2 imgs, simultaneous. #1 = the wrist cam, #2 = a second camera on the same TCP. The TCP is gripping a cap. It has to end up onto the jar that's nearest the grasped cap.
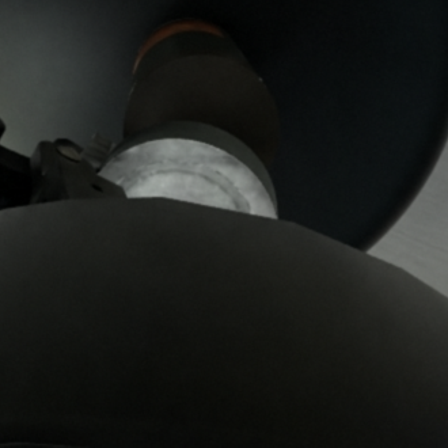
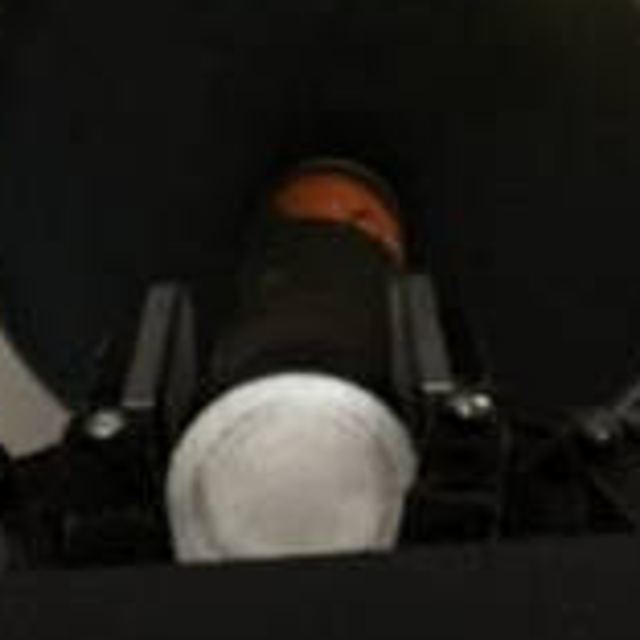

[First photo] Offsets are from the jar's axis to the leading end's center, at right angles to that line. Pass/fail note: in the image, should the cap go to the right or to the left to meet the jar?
To the right

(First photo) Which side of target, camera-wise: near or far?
Far.
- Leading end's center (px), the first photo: (182, 209)
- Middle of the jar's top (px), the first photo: (201, 132)
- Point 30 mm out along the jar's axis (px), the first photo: (207, 169)
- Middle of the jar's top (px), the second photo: (306, 402)
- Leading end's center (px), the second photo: (295, 452)
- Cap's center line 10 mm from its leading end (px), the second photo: (295, 484)
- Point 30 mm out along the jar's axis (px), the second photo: (295, 497)
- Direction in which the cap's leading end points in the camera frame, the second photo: [-0.09, -0.21, 0.97]
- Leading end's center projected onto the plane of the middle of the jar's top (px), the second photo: (307, 356)
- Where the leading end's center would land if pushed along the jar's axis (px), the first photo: (179, 165)
